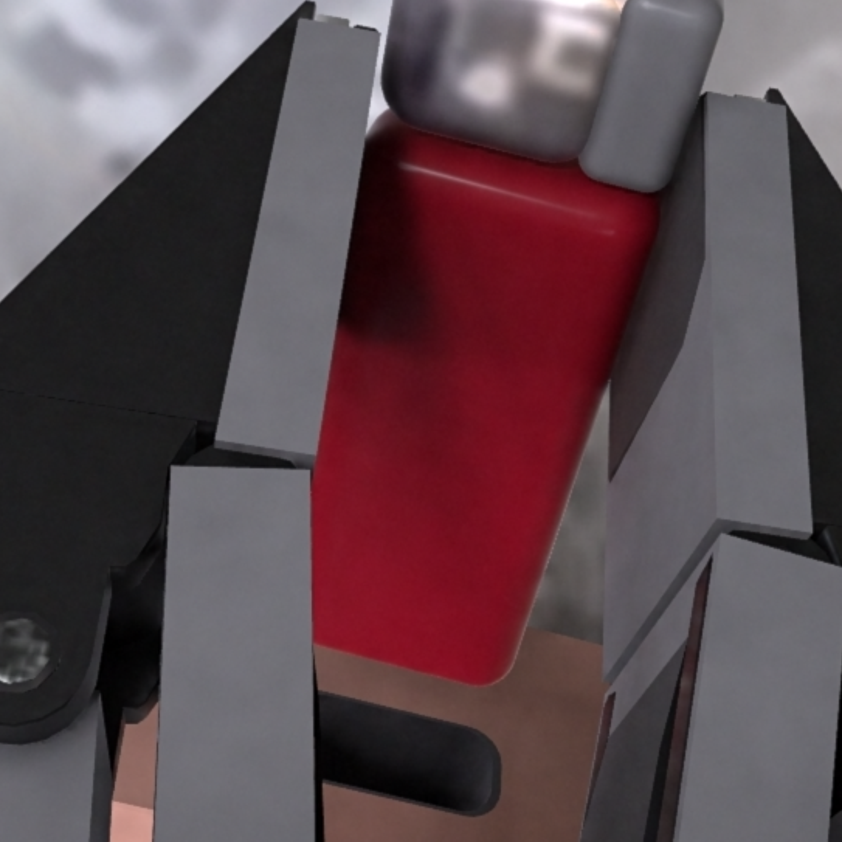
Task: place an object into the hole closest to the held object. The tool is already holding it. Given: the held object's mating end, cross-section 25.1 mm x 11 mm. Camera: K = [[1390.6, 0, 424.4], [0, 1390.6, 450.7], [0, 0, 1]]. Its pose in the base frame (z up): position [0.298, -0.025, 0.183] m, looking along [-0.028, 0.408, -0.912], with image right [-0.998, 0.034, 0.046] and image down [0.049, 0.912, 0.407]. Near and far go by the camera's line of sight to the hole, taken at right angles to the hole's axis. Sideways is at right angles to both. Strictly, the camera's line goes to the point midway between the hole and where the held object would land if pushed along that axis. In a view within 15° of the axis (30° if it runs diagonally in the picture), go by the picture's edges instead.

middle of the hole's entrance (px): [391, 752]
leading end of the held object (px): [397, 642]
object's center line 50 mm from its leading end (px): [493, 267]
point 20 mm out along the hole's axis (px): [442, 657]
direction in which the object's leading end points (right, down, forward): [-0.17, 0.73, 0.66]
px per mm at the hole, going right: 8.3
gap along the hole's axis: 22.5 mm
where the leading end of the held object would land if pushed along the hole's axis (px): [344, 751]
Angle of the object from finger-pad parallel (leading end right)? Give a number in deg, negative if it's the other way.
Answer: -0.4
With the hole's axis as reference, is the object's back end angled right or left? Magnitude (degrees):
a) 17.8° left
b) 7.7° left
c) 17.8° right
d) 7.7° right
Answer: b
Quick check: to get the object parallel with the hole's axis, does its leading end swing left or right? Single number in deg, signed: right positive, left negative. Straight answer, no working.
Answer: -7.7
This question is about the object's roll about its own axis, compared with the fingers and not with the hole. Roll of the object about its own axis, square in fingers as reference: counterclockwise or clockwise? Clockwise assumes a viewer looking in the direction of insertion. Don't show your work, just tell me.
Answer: clockwise
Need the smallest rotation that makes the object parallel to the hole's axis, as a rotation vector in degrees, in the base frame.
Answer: [-3, -2, -7]
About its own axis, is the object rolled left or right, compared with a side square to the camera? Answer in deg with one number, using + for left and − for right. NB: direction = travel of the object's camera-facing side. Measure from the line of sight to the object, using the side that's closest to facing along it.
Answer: 0.5
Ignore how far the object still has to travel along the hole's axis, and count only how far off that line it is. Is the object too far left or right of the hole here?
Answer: left
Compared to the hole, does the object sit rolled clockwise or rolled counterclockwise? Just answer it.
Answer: clockwise
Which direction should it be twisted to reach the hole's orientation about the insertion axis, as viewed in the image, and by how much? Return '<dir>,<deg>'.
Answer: counterclockwise,7.2
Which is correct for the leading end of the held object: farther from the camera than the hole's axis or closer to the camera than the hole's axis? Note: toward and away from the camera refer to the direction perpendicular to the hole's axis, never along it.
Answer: closer
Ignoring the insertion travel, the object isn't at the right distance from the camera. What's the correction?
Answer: Move it farther from the camera.
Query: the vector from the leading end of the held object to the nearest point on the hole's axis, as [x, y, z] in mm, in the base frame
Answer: [-5.6, 1.4, -1.4]
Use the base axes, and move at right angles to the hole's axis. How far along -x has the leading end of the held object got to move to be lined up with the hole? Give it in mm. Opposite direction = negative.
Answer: 5.6
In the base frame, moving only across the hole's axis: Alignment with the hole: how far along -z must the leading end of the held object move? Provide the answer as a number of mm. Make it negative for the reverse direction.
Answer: 1.4
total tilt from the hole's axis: 7.7°
